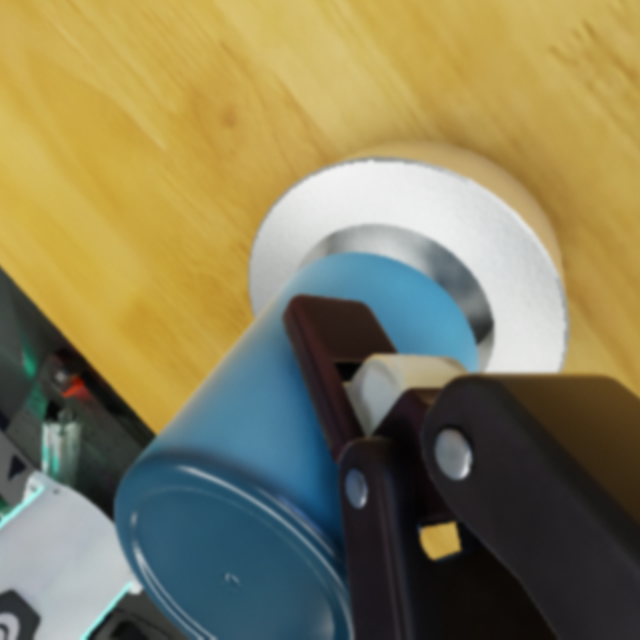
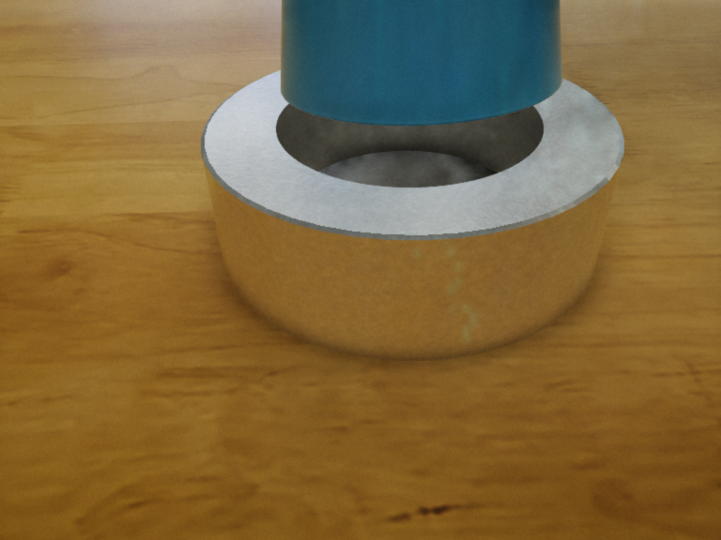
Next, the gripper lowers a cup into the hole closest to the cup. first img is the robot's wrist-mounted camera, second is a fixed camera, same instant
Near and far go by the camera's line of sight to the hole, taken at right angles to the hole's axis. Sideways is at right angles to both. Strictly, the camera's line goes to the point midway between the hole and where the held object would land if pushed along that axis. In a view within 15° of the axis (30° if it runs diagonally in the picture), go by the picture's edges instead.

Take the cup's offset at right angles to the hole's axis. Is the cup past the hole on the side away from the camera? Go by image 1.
Yes

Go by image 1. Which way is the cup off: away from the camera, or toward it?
away

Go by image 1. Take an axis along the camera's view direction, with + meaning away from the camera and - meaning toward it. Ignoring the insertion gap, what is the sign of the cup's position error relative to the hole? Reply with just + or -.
+

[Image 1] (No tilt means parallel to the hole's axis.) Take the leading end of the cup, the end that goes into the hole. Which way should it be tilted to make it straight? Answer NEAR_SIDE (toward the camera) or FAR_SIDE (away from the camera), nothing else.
NEAR_SIDE

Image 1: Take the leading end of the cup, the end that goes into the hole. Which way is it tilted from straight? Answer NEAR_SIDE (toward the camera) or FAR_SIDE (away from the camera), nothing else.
FAR_SIDE
